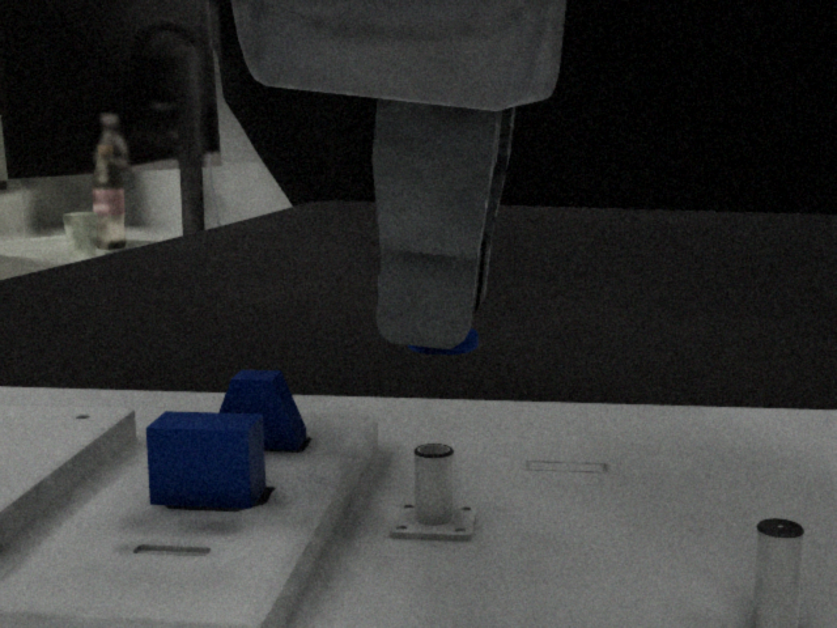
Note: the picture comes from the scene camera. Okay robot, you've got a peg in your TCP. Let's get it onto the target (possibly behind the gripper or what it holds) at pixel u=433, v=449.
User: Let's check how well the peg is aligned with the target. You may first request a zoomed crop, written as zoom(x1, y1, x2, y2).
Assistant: zoom(310, 280, 520, 490)
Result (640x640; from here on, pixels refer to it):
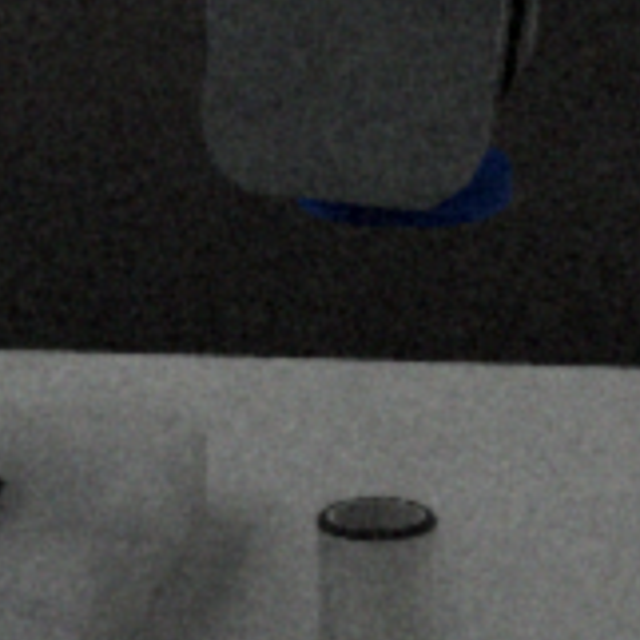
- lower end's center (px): [403, 205]
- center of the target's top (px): [376, 514]
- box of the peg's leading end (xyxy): [295, 183, 511, 229]
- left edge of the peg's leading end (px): [295, 205]
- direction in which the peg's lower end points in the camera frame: [0.00, 0.98, 0.19]
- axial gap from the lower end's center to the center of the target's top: 22.6 mm
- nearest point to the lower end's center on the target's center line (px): [375, 197]
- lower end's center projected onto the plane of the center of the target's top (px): [403, 525]

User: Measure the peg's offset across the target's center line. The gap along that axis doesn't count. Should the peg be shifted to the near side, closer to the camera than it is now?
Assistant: No

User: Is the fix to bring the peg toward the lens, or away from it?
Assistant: Away from the lens, 2.4 mm.
